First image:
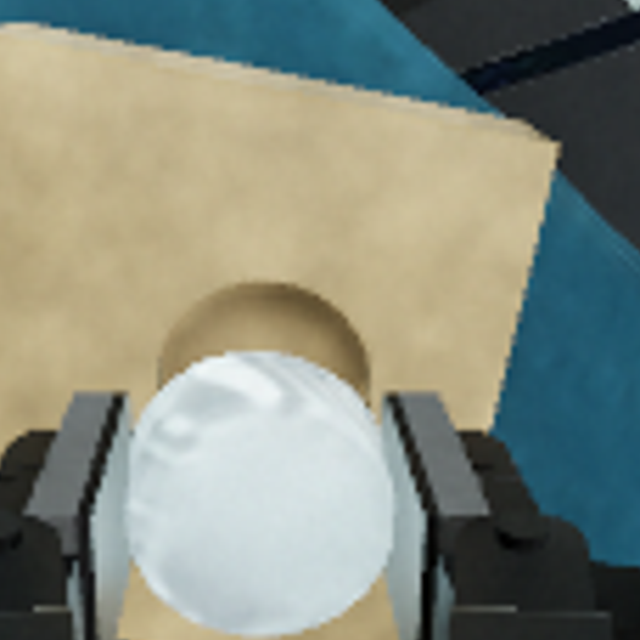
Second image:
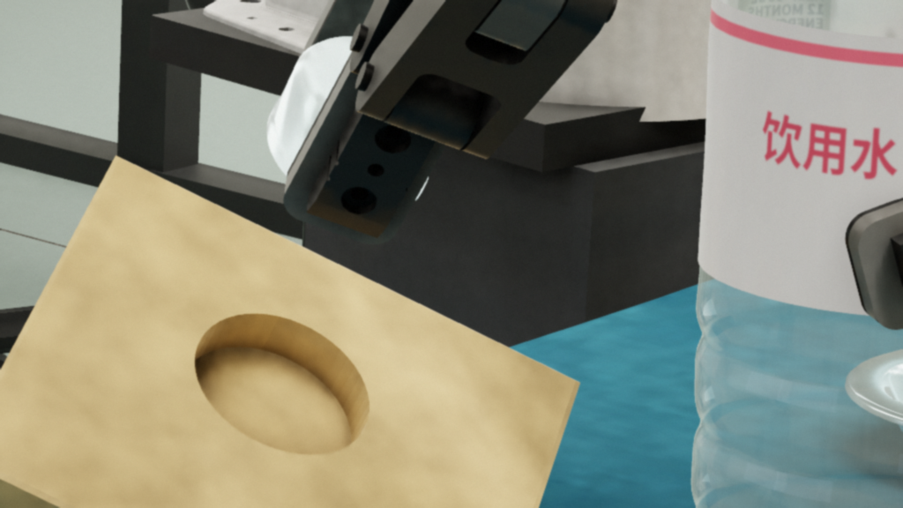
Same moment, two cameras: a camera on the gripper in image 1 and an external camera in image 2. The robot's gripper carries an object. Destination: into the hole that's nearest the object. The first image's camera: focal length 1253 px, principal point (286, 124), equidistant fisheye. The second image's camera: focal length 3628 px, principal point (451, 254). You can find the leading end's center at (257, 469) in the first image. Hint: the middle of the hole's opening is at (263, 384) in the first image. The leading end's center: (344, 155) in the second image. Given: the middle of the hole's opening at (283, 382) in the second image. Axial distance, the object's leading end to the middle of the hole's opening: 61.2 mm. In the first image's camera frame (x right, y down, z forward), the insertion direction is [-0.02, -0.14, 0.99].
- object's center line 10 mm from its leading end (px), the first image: (257, 503)
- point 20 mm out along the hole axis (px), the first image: (264, 426)
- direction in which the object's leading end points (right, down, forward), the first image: [-0.02, -0.14, 0.99]
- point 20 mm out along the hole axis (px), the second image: (318, 315)
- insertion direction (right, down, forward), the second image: [-0.38, 0.68, 0.62]
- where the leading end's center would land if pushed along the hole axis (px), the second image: (233, 370)
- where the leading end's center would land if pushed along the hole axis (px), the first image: (257, 327)

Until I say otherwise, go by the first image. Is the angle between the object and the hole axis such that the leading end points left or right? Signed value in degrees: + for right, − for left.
0

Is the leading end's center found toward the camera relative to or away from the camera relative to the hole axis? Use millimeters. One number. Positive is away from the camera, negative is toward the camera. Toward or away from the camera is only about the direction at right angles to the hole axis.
-10
